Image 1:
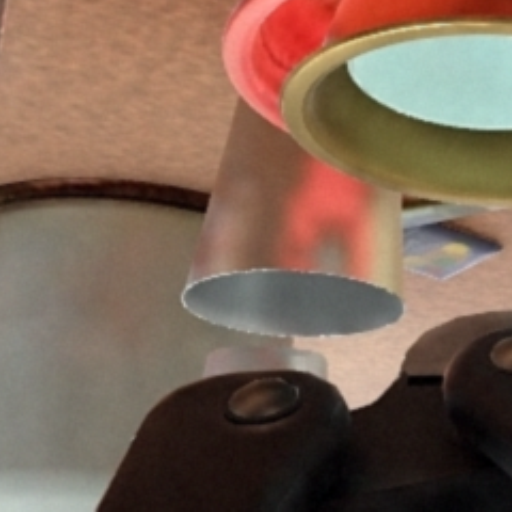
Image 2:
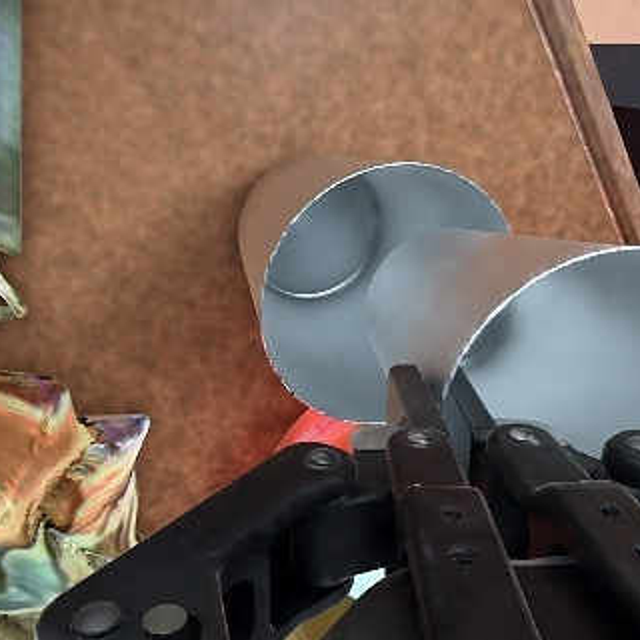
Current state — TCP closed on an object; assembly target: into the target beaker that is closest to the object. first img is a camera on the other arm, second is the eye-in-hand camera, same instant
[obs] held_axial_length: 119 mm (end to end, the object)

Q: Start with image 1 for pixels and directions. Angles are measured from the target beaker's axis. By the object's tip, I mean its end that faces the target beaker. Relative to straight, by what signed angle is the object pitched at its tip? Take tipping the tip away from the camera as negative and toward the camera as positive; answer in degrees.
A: +9°
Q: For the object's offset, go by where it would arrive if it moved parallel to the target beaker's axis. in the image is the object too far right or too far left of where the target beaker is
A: too far left
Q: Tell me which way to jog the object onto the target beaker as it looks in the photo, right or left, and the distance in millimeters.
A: Right, 10.2 millimeters
